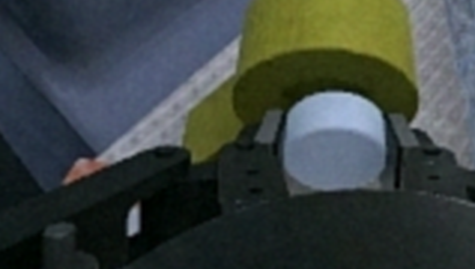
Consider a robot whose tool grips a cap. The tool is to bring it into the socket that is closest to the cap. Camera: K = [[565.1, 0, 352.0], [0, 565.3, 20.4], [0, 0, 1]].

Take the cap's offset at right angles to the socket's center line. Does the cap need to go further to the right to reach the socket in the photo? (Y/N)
N
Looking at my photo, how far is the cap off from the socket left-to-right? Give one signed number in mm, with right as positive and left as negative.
+3 mm
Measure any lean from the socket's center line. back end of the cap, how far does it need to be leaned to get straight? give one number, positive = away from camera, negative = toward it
+9.0°
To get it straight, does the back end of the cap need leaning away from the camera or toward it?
Away from the camera
